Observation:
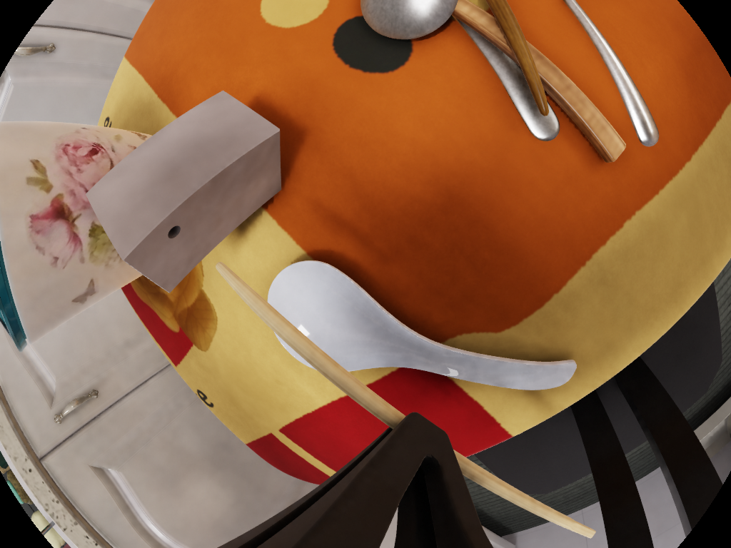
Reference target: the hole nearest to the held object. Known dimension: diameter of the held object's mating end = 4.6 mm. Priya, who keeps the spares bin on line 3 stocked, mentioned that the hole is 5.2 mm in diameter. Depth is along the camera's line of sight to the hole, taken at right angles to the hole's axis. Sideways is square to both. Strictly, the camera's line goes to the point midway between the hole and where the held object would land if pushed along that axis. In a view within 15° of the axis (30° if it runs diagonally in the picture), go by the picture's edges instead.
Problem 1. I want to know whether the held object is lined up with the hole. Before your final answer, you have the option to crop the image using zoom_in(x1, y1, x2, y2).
zoom_in(160, 160, 300, 300)
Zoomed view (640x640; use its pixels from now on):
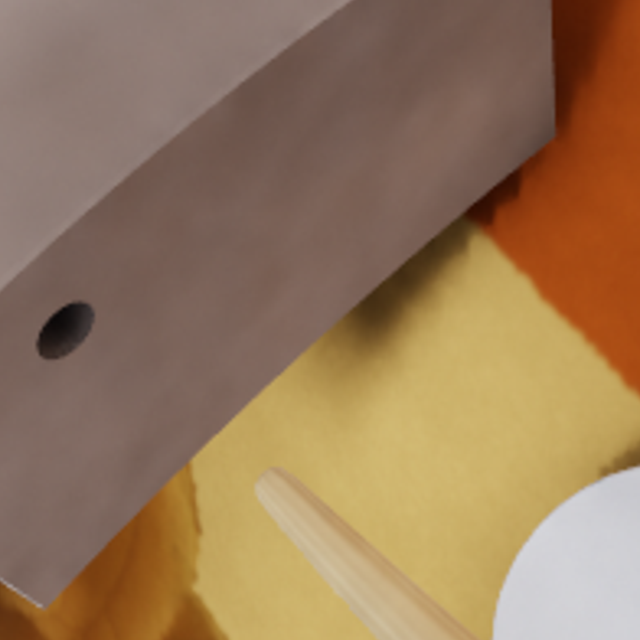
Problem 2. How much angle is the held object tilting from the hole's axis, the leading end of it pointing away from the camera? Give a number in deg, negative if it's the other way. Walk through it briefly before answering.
Leading end at (266, 478)
10 mm back along its center line: (366, 581)
If it were straight, that would be at (366, 581)
The difference has a component of 0.1 px toward the camera
At about 5.23 px/mm, that's 0.1 / 5.23 = 0.0 mm
Its back end leans asin(0.0 / 10) = 0° that way
Answer: 0
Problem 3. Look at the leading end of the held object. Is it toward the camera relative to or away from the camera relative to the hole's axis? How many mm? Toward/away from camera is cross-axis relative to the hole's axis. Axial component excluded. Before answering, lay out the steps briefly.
Leading end at (266, 478), hole at (65, 331)
Gap along the axis ≈ 21.7 mm
Pushed straight in, it lands at (88, 280)
Its miss has a component of 20.9 px toward the camera
Scale that way ≈ 7.93 px/mm
Offset = 20.9 / 7.93 = 2.6 mm
Answer: toward, 2.6 mm
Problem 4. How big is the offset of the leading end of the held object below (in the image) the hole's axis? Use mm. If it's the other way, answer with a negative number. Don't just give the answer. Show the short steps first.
Leading end at (266, 478), hole at (65, 331)
Gap along the axis ≈ 21.7 mm
Pushed straight in, it lands at (88, 280)
Its miss has a component of 49.8 px up in the image
Scale that way ≈ 13.8 px/mm
Offset = 49.8 / 13.8 = 3.6 mm
Answer: -3.6
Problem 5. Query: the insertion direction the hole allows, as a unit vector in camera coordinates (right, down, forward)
[-0.76, -0.65, 0.04]
